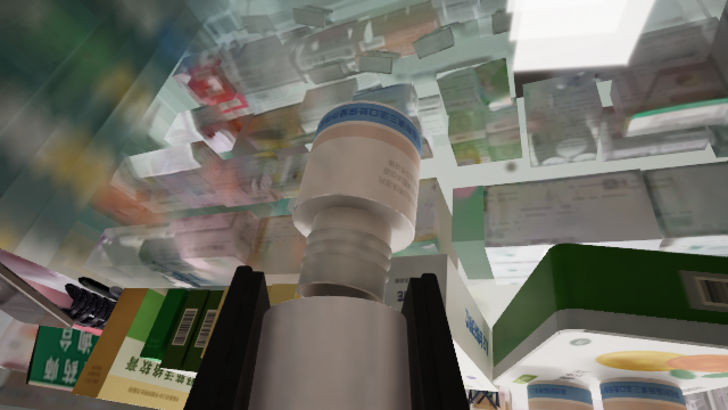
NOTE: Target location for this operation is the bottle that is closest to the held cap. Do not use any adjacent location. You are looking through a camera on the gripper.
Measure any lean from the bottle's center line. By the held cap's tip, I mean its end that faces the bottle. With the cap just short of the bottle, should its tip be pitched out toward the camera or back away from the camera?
Out toward the camera
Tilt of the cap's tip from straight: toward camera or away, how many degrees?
Away, 4°
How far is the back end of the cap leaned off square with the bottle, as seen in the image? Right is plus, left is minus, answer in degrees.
7°
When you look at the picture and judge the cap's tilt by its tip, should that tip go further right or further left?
The tip should go further right.
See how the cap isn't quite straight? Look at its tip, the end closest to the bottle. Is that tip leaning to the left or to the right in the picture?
Left
